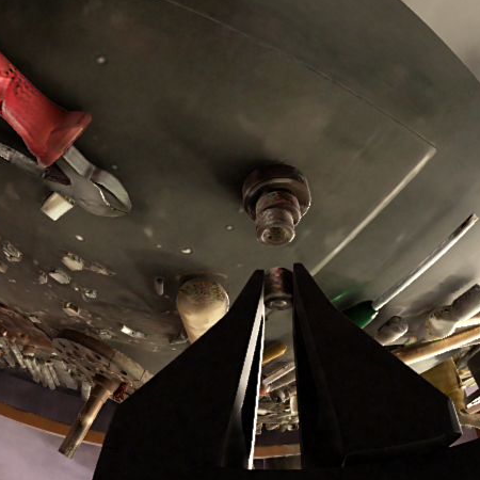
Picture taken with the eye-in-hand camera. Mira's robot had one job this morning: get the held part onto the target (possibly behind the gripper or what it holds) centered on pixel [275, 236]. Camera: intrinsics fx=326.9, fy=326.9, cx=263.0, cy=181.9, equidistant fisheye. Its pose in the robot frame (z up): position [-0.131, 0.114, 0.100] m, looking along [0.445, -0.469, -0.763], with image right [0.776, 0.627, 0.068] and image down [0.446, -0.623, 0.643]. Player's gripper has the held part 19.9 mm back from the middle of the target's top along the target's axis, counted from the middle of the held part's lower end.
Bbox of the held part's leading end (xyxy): [263, 265, 294, 282]
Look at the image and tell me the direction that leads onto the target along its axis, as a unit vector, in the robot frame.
[0.00, 0.00, -1.00]
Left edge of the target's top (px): (256, 238)
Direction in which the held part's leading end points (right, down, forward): [0.02, -0.66, 0.75]
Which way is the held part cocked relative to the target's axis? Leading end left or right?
Right
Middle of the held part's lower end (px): (278, 274)
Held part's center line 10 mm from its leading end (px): (278, 298)
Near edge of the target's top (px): (274, 223)
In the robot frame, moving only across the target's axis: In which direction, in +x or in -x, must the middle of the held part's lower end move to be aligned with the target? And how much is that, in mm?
+x, 1.8 mm
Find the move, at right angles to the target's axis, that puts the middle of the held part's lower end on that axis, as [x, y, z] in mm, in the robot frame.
[1.8, -0.9, 0.0]
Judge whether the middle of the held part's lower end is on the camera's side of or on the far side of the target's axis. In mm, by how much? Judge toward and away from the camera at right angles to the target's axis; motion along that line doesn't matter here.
Camera's side, 1.9 mm
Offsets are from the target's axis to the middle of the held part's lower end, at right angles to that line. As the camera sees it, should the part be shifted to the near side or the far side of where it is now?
the far side
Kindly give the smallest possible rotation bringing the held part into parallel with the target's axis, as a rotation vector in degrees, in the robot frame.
[-4, 3, 0]
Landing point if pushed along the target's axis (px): (273, 233)
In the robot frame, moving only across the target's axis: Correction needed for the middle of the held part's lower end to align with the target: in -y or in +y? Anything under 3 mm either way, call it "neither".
neither
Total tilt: 5°
